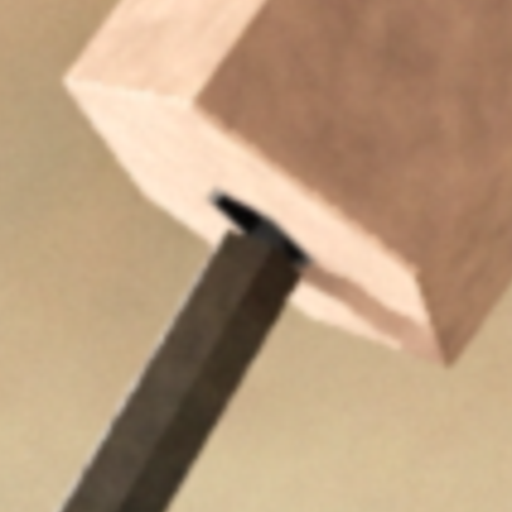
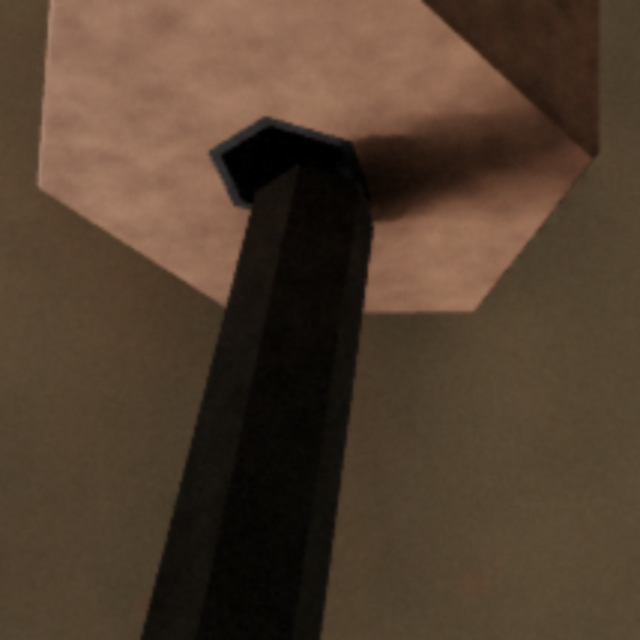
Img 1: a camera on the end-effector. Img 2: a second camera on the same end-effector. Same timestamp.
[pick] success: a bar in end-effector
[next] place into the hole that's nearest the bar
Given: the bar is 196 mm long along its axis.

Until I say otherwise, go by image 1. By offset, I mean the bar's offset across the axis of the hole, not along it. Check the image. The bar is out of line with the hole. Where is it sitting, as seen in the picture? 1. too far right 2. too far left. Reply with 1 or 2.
1
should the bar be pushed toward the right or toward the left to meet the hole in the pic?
toward the left
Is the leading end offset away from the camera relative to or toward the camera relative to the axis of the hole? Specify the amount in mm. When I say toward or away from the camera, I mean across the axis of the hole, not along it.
Away, 2 mm
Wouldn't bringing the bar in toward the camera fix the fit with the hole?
Yes
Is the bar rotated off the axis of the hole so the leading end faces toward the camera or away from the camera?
Away
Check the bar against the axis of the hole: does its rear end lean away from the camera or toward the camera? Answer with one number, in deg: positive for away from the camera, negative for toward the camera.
-9
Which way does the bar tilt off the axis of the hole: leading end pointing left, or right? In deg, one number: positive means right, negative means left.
-5
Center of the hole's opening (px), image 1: [259, 229]
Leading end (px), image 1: [259, 258]
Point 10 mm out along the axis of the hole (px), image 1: [202, 309]
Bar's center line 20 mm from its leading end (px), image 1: [163, 422]
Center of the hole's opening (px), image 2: [289, 175]
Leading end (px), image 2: [314, 210]
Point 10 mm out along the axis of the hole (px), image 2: [267, 275]
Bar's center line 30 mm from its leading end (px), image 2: [252, 534]
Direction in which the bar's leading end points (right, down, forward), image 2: [0.17, -0.68, 0.72]
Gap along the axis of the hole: 2 mm
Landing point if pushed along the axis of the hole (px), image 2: [318, 191]
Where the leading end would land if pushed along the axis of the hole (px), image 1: [270, 243]
